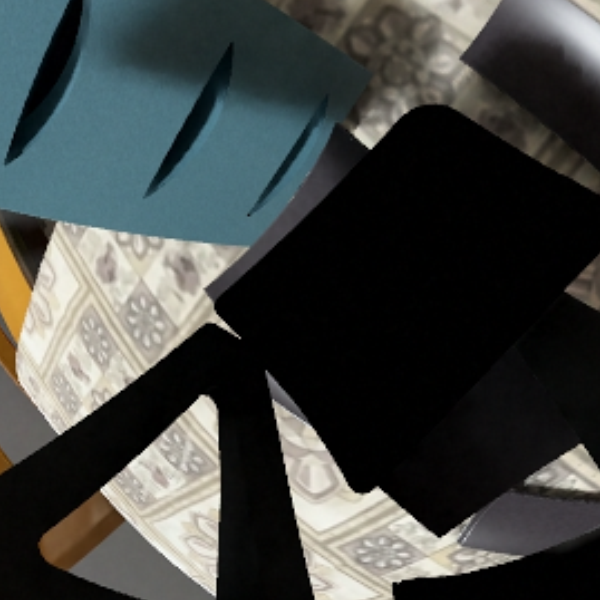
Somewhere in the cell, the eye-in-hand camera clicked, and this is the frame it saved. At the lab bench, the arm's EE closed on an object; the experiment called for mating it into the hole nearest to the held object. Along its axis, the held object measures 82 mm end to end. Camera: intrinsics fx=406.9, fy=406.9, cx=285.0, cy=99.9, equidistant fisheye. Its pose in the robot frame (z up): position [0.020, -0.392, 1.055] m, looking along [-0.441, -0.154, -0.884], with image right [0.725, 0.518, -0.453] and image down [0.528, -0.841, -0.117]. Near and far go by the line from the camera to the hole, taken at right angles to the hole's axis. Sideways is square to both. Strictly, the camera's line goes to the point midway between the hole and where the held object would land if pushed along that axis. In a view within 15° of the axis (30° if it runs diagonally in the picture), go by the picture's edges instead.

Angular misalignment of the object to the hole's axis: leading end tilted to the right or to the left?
Left
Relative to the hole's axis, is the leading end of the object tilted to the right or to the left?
Left
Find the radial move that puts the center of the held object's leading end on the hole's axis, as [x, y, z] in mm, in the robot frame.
[-0.2, -2.0, 0.7]
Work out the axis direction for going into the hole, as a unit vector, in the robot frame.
[-0.94, 0.00, -0.34]
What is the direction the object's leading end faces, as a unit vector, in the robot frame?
[-0.99, 0.09, -0.10]
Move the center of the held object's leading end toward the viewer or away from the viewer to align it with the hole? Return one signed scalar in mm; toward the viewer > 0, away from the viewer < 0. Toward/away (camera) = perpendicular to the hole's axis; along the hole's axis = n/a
-0.4
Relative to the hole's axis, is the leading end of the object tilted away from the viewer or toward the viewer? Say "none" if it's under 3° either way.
Toward
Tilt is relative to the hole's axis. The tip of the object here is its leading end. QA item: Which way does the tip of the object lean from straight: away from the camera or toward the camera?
The tip leans 15° toward the camera.
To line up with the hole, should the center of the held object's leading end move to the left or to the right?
Left
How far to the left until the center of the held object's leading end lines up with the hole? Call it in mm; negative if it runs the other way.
2.1
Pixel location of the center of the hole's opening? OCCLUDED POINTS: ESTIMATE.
[196, 129]
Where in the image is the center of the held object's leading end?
[271, 215]
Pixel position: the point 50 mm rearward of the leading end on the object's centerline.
[439, 390]
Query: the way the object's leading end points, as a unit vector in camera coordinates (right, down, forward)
[-0.63, -0.58, 0.51]
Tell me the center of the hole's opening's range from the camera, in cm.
11.5 cm
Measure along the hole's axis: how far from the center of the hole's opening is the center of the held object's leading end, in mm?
38.7 mm
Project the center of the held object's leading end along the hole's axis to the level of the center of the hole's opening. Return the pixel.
[201, 124]
